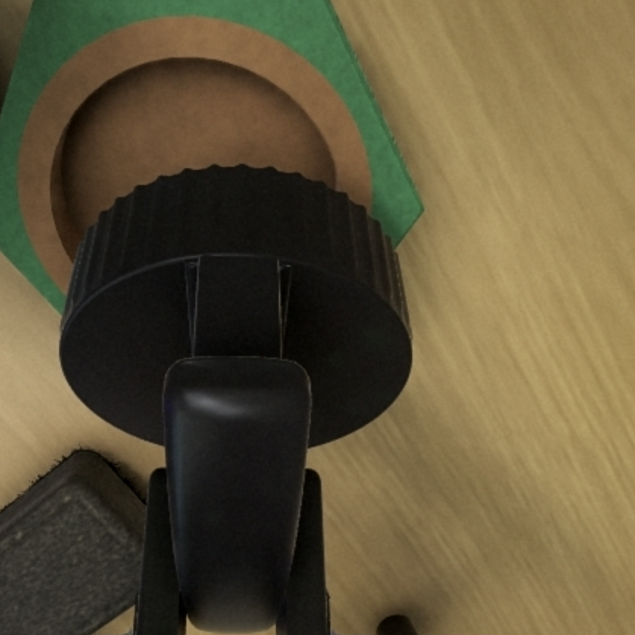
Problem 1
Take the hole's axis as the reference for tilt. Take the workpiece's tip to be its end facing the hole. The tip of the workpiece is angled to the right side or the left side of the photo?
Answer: It is angled to the left side.

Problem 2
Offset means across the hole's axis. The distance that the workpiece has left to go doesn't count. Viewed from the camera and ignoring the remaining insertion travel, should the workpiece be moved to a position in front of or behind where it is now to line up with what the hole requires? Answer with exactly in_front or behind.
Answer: in_front

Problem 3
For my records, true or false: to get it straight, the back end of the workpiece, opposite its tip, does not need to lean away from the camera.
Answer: True

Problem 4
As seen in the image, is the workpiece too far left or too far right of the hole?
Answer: Too far right

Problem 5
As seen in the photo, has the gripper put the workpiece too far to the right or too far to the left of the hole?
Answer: It has put it too far to the right.

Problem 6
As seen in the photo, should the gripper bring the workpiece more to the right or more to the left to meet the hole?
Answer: It should bring it more to the left.
